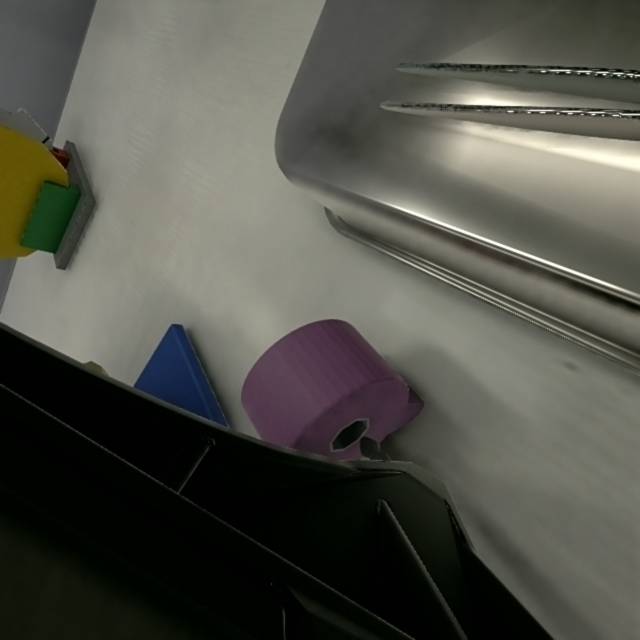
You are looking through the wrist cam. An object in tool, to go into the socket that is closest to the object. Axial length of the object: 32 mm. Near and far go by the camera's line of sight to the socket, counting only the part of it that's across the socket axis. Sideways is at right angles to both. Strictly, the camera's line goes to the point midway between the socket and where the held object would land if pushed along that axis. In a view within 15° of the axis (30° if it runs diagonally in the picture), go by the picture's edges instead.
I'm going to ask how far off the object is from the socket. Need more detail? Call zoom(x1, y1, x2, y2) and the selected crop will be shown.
zoom(300, 390, 400, 490)
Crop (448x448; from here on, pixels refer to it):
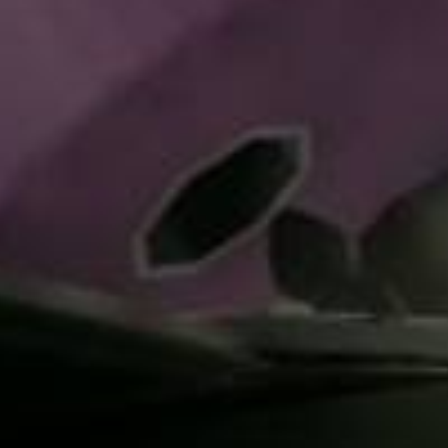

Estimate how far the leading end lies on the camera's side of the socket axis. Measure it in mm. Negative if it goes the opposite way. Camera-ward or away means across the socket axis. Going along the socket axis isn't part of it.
-3.5

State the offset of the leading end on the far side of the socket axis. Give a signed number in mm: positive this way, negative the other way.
3.5

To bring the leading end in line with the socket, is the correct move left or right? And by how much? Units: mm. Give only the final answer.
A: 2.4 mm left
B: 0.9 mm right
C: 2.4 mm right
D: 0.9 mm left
A

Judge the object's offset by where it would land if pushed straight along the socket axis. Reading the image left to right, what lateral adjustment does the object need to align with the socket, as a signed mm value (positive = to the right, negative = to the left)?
-2.4 mm
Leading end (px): x=279, y=216
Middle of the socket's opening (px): x=224, y=202
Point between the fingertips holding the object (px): x=372, y=388
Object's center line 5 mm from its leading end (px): x=321, y=274
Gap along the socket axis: 1.8 mm
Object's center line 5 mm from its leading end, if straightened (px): x=322, y=273
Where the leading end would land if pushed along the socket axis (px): x=263, y=196
